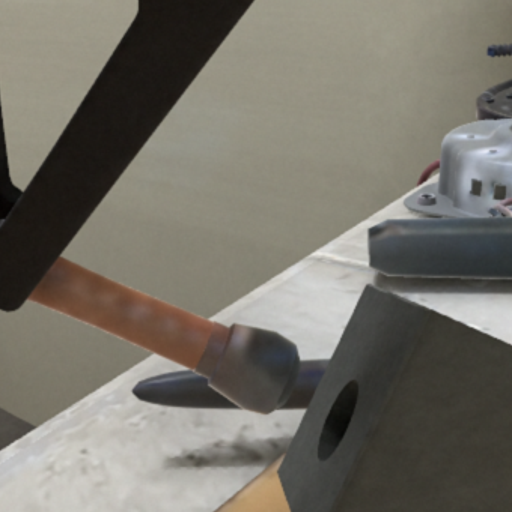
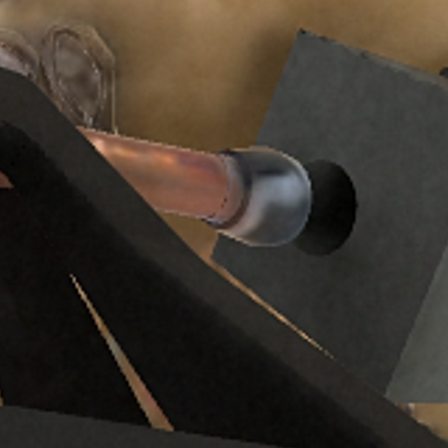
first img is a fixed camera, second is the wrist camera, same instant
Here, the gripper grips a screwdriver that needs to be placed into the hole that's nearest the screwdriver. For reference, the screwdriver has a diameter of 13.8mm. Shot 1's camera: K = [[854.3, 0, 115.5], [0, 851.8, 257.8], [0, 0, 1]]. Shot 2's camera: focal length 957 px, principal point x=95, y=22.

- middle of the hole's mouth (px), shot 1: x=337, y=420
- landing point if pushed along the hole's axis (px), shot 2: x=330, y=209
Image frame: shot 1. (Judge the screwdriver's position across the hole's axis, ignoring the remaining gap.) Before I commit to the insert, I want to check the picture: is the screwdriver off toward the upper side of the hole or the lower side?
It's off toward the upper side in the picture.
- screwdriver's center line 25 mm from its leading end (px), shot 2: x=151, y=175
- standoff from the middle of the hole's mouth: 9.3 mm
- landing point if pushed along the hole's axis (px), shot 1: x=342, y=407
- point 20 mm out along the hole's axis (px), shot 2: x=222, y=188
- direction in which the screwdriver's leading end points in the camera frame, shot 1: [0.92, 0.39, -0.05]
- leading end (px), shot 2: x=287, y=201
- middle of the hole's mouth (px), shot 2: x=318, y=207
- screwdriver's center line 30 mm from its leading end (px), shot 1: x=123, y=311
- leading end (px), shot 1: x=290, y=383
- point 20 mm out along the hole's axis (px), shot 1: x=225, y=369
